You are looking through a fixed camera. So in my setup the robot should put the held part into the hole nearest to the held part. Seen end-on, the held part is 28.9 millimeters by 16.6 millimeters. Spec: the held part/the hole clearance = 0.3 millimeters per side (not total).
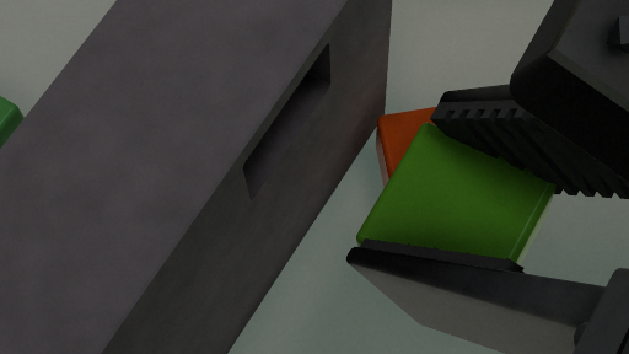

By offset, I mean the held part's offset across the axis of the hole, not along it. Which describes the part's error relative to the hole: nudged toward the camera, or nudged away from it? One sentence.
It's nudged away from the camera.

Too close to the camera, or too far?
Too far.

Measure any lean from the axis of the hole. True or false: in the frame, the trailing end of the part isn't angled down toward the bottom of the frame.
True

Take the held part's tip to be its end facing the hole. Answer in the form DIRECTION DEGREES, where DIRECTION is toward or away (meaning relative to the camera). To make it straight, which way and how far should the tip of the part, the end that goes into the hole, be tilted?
toward 3

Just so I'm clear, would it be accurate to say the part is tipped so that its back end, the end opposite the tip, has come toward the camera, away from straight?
Yes

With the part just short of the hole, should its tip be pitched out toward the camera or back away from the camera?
Out toward the camera

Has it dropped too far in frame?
Yes

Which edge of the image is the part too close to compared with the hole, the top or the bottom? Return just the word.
bottom

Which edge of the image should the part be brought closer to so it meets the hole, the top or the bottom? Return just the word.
top
